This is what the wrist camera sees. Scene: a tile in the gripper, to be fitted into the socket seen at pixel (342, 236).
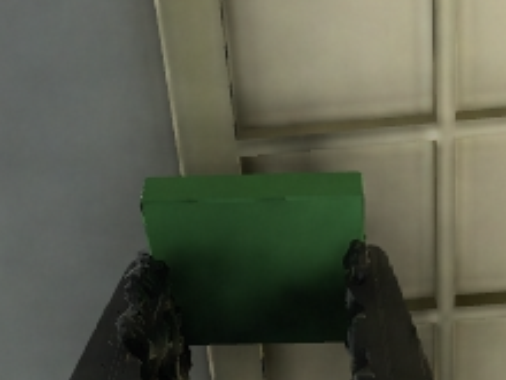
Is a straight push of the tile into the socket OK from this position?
No. Tilt the tile's rear end 16° closer to the camera, pivoting on its leading end. Roll it 2° counterclockwise, as seen from its rear end. Shift the tile 11.0 mm right and 6.5 mm farther from the camera. Then slide it straight in.

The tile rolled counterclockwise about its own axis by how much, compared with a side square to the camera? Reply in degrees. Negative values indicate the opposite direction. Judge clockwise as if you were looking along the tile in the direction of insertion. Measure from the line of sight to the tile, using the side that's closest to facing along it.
+6

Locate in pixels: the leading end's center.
(260, 250)

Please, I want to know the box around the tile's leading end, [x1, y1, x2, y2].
[143, 169, 363, 320]

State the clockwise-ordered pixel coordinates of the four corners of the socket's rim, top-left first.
(235, 155), (437, 139), (439, 310), (256, 323)

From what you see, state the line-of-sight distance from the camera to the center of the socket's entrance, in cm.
14.2 cm

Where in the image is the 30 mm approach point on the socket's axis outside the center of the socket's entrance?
(353, 356)

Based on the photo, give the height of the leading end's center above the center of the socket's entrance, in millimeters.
15.5

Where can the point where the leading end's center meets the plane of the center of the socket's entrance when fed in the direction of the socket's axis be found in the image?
(263, 197)
